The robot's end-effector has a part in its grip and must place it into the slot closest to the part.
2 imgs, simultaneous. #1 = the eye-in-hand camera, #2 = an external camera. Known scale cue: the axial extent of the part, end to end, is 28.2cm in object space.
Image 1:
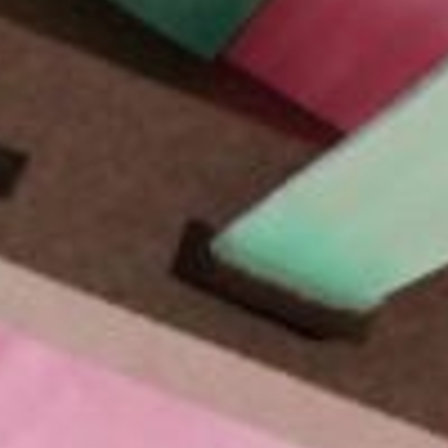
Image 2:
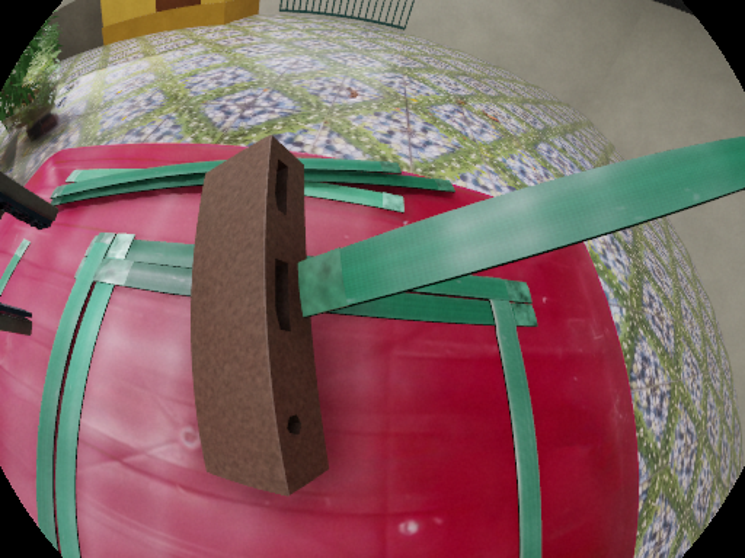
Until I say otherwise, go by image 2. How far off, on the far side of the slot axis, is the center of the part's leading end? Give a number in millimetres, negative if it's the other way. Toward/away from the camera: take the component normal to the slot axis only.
0.1

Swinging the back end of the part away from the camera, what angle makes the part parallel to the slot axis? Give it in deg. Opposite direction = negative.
4

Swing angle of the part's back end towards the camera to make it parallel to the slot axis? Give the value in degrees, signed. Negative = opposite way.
-4

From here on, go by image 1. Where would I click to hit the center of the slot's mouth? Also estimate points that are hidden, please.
(274, 289)

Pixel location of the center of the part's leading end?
(286, 278)

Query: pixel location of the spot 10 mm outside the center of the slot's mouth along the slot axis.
(294, 275)

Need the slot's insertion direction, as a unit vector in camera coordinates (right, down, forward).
[-0.32, 0.27, 0.91]

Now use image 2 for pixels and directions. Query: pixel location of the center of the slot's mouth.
(282, 294)

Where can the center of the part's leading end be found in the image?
(300, 289)

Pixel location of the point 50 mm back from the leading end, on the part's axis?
(488, 231)

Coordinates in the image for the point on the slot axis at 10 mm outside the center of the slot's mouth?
(311, 287)

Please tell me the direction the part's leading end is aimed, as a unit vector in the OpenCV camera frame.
[-0.89, 0.26, 0.38]

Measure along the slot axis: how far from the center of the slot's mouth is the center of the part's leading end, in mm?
6.6 mm

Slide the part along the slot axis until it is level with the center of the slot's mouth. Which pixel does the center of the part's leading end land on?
(282, 293)

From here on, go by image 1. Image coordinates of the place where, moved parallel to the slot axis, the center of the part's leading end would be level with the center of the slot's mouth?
(273, 287)

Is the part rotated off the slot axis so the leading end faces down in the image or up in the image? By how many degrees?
Up, 4 degrees
